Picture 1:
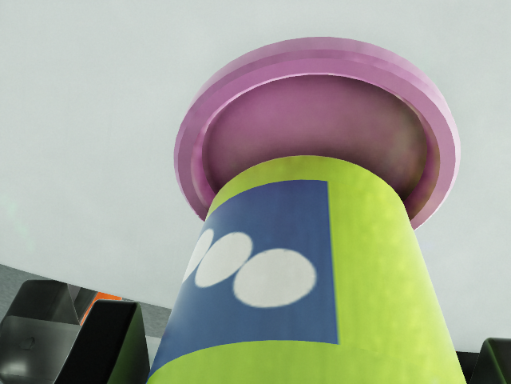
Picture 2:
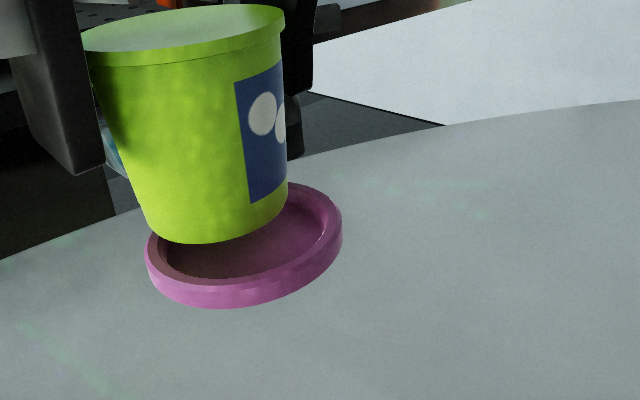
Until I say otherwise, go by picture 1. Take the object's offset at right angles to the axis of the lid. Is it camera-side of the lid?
No.
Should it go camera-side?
Yes.
